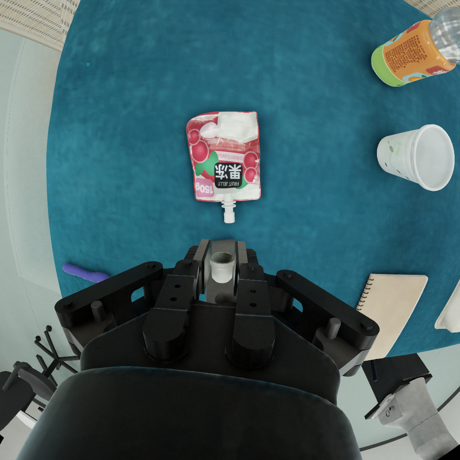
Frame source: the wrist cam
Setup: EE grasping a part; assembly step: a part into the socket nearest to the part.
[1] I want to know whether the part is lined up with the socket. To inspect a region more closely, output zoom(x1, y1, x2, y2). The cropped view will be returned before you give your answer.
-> zoom(160, 240, 290, 370)
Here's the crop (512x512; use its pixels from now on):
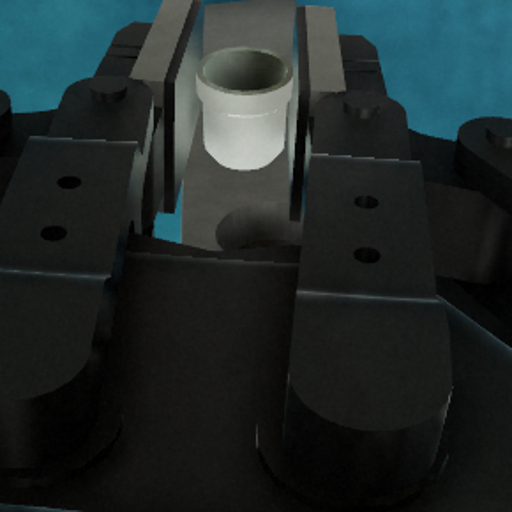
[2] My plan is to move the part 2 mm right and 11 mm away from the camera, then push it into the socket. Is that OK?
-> No. Swing the part's tail end 6° left and 4° away from the camera, pivoting on its leading end. Then make that move, and slide it straight in.
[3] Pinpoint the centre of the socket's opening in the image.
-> (265, 230)
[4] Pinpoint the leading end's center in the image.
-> (244, 150)
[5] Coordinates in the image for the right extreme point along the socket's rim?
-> (316, 224)
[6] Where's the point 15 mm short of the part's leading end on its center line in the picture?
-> (245, 78)
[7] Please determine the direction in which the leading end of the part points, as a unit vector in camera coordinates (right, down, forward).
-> [-0.03, 0.92, 0.38]
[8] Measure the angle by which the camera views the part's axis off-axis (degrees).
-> 56°
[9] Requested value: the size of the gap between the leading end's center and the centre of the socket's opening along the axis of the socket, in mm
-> 26 mm
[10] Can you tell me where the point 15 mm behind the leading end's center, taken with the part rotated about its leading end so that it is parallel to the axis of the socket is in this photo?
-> (236, 76)
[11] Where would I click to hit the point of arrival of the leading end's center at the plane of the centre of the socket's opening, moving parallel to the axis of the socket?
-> (256, 264)
